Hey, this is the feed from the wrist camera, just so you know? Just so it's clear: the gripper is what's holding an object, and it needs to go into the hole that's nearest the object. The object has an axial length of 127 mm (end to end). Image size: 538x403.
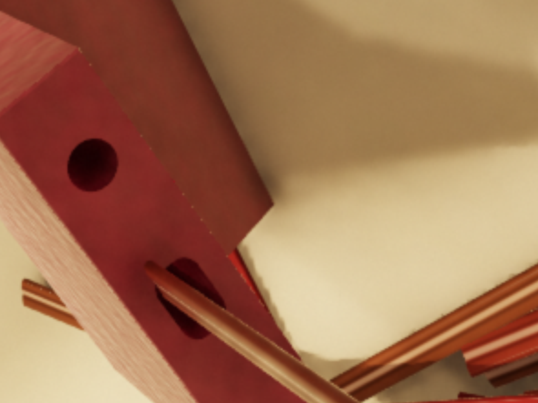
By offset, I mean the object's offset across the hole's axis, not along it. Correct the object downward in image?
Yes
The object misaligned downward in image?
No
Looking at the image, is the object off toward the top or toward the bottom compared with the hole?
It's off toward the top of the image.
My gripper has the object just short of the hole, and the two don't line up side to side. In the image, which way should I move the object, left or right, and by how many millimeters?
Right, 4.4 mm
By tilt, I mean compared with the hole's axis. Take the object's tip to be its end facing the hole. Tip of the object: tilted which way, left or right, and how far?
5° to the right
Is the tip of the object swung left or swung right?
It's swung right.
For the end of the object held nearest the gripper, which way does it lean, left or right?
left
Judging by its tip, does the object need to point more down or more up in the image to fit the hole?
up
